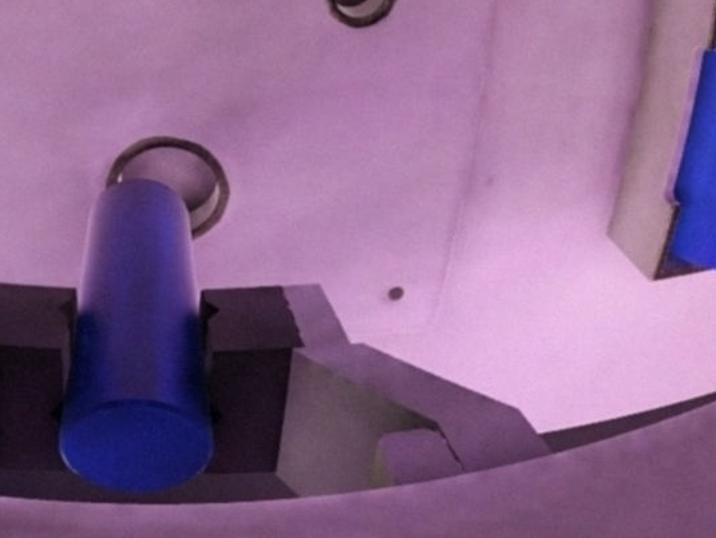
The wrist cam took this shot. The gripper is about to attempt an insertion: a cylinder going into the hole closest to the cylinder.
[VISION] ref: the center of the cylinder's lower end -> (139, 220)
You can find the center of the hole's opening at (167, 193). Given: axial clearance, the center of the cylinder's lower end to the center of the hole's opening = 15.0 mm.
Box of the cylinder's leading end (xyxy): [89, 177, 188, 259]
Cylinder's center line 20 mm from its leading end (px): (137, 293)
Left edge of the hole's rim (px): (116, 186)
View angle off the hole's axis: 28°
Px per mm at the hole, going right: 5.5
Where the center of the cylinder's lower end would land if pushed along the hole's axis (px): (146, 179)

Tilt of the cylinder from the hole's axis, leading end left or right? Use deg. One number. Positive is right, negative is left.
-4

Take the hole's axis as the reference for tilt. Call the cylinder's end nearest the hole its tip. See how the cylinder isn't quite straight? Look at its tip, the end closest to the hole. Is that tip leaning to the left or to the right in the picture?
Left

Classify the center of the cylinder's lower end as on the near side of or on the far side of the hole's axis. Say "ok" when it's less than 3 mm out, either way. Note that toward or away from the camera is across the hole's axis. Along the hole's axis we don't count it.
ok

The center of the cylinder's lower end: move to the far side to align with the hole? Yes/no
Yes
